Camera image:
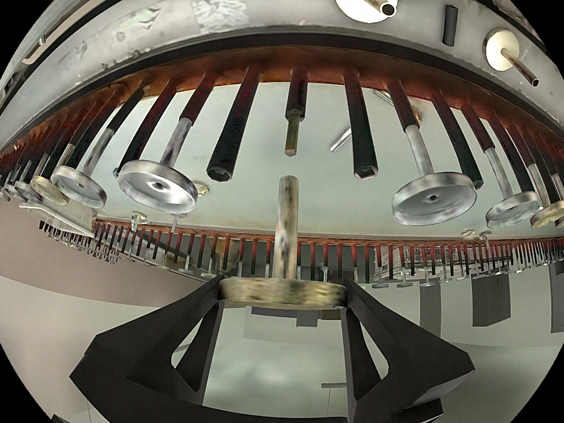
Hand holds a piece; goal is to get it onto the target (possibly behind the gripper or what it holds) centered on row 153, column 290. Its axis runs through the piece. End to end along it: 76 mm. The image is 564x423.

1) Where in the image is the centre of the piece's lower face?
(289, 181)

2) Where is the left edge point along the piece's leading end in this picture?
(279, 180)

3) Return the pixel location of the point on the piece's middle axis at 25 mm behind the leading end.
(287, 216)

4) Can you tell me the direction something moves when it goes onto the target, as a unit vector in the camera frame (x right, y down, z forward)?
[0.08, -0.91, 0.41]

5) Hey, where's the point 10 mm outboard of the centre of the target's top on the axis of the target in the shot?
(289, 165)

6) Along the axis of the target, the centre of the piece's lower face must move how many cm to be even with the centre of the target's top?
2.15 cm

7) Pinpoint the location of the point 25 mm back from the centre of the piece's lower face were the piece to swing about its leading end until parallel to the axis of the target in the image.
(286, 217)

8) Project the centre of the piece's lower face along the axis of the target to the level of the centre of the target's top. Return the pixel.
(291, 155)

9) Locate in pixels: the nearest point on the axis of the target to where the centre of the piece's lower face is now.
(288, 179)

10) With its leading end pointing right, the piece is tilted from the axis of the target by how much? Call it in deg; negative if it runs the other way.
-1

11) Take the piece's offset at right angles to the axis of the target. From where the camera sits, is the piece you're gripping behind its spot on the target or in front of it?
Behind

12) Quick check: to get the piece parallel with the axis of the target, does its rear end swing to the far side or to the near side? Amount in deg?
4 degrees to the far side

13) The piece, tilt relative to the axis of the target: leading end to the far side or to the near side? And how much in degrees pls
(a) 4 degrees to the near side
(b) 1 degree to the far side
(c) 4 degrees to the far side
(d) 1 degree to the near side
c
